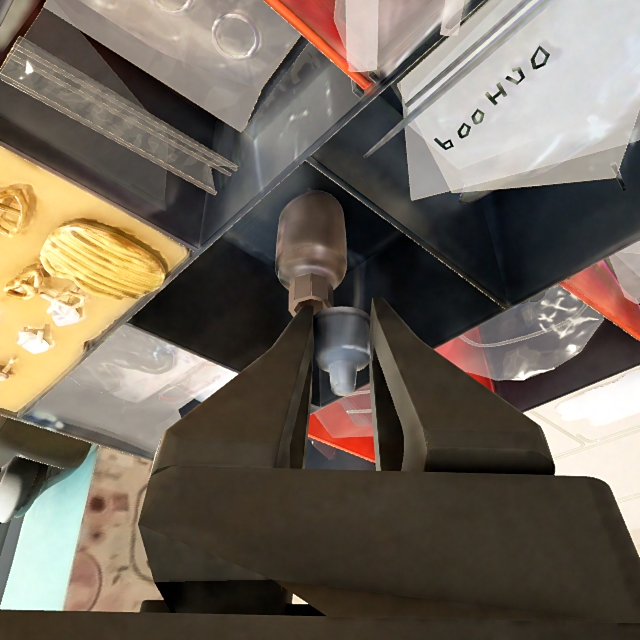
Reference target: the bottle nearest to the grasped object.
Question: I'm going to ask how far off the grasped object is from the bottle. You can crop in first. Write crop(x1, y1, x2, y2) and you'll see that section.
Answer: crop(250, 290, 410, 450)
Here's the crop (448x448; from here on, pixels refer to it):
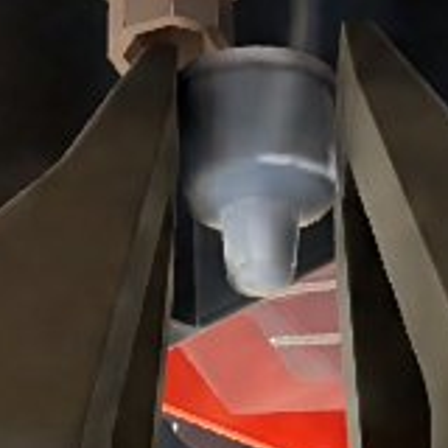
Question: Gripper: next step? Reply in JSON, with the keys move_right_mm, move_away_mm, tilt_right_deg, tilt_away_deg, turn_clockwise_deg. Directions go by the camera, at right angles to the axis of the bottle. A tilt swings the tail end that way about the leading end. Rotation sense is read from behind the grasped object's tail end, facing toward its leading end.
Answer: {"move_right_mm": -8.2, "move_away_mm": -1.4, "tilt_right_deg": 1, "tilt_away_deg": -7, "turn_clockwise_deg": 0}
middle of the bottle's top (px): [171, 55]
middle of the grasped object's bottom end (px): [253, 86]
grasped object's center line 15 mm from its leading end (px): [258, 221]
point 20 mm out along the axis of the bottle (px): [174, 221]
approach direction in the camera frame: [-0.02, -0.80, 0.60]
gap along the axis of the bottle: 3.2 mm
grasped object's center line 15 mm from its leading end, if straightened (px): [259, 211]
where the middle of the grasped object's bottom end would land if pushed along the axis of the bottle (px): [252, 61]
